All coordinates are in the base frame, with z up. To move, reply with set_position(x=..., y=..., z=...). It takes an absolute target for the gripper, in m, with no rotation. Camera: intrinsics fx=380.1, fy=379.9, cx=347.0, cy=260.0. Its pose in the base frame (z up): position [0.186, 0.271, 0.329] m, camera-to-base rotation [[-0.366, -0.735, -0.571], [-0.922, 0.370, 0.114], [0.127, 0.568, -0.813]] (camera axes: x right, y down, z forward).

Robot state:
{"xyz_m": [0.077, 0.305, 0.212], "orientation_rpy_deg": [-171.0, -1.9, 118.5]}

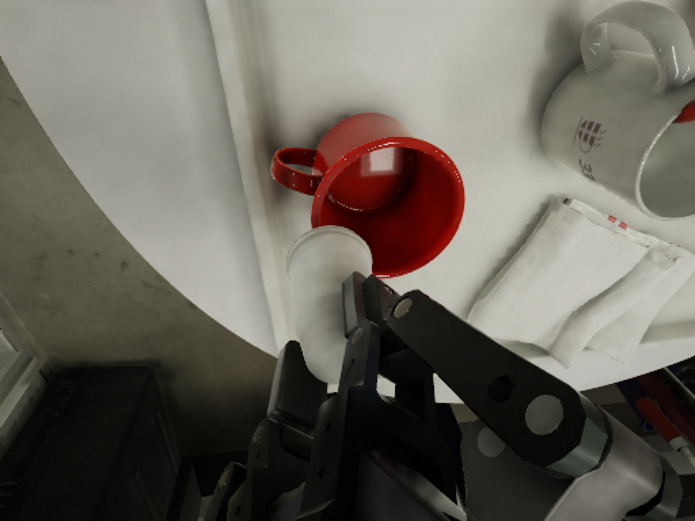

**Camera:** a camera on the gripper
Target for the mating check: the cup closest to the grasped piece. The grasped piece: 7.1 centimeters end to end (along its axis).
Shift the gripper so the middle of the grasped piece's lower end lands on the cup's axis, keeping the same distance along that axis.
set_position(x=0.073, y=0.265, z=0.212)
